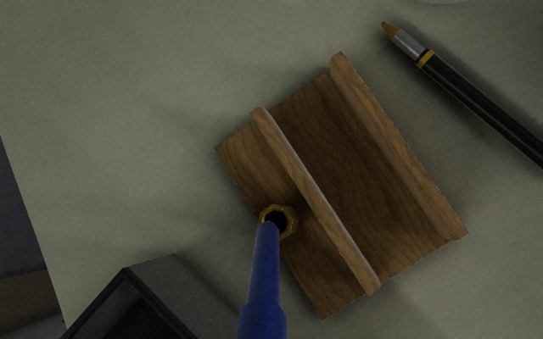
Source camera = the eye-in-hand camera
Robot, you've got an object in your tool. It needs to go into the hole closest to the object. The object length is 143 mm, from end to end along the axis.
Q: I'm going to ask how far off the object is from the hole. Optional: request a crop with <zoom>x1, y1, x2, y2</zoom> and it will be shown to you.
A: <zoom>220, 180, 320, 280</zoom>
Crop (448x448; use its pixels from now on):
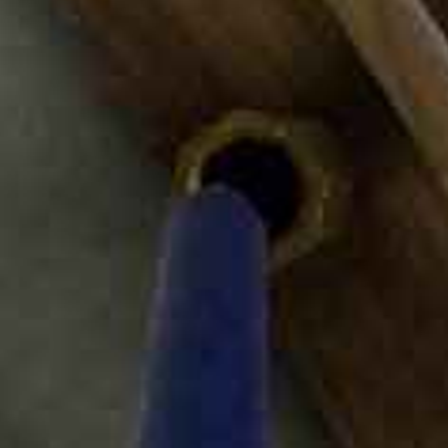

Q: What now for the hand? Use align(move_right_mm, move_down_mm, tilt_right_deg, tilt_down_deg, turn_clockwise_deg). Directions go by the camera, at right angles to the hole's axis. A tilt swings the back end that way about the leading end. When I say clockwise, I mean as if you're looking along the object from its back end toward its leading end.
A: align(3.4, -0.1, -8, -14, 0)

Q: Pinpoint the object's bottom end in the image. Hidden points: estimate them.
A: (216, 193)

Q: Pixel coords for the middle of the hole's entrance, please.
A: (248, 192)

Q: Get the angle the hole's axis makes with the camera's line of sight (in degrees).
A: 9

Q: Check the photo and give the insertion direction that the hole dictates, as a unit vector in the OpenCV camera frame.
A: [0.15, 0.07, 0.99]

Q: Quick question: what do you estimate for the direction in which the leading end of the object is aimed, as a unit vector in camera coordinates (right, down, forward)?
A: [0.01, -0.18, 0.98]

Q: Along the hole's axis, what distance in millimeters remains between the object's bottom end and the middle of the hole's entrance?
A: Hard to tell when looking along the axis: probably 0 to 20 mm. A side view would settle it.

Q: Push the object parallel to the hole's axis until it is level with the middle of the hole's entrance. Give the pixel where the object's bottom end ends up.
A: (217, 192)
